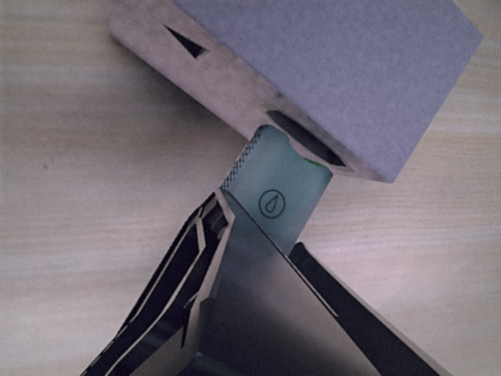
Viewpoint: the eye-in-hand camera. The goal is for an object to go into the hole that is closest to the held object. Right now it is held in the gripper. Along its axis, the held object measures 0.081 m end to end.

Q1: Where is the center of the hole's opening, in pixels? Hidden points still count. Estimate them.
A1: [306, 139]
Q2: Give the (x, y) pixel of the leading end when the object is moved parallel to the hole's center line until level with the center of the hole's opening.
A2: [303, 139]
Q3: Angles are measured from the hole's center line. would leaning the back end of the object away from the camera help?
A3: yes
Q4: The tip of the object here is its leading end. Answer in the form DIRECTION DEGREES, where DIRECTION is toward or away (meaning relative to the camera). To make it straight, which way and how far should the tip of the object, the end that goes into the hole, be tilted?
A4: toward 5
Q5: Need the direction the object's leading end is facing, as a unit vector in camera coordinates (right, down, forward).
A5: [0.52, -0.84, 0.18]
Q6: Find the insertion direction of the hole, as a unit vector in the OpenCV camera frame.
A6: [0.55, -0.83, 0.09]
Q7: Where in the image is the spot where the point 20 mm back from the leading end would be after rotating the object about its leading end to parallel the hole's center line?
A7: [255, 212]
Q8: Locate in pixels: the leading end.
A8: [296, 151]
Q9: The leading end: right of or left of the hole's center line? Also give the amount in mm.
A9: left, 1 mm
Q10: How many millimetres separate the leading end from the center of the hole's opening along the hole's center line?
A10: 4 mm
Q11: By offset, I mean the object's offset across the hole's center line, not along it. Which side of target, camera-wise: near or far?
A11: Far.
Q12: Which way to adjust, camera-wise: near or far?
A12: Near.
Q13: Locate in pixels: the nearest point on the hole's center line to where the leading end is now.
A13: [298, 151]
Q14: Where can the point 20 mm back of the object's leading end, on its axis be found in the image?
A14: [258, 213]
